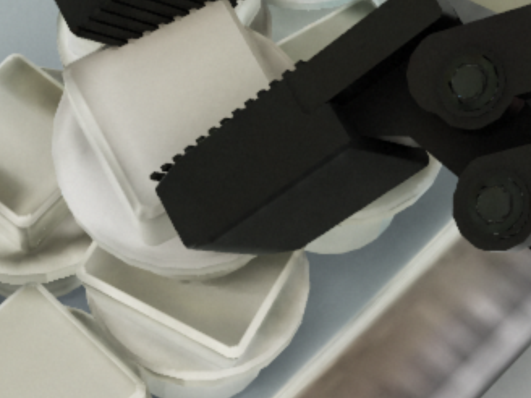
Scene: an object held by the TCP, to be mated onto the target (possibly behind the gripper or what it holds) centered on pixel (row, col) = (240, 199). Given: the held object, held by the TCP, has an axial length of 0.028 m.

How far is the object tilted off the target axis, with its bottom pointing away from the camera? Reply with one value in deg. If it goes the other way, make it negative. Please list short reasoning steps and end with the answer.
Bottom at (193, 199)
20 mm back along its center line: (185, 133)
If it were straight, that would be at (197, 104)
The difference has a component of 27.9 px nearer to the camera
At about 8.75 px/mm, that's 27.9 / 8.75 = 3.2 mm
Its back end leans asin(3.2 / 20) = 9° that way, so its bottom points further from the camera
So: 9

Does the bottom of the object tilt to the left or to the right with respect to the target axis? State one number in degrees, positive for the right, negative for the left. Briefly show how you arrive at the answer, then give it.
Bottom at (193, 199)
20 mm back along its center line: (185, 133)
If it were straight, that would be at (197, 104)
The difference has a component of 10.8 px to the left
At about 10.08 px/mm, that's 10.8 / 10.08 = 1.1 mm
Its back end leans asin(1.1 / 20) = 3° that way, so its bottom points to the right
So: 3

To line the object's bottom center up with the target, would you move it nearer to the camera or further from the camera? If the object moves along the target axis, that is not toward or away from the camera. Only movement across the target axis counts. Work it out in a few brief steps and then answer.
Bottom at (193, 199), target at (199, 240)
Gap along the axis ≈ 1.9 mm
Pushed straight on, it lands at (193, 207)
Its miss has a component of 32.9 px further from the camera
Scale that way ≈ 8.01 px/mm
Offset = 32.9 / 8.01 = 4.1 mm
So: nearer

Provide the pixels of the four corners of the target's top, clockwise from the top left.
(163, 127), (327, 208), (238, 360), (69, 272)

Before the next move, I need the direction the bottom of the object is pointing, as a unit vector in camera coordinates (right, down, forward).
[0.06, 0.23, 0.97]

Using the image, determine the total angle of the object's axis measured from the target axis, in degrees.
10°
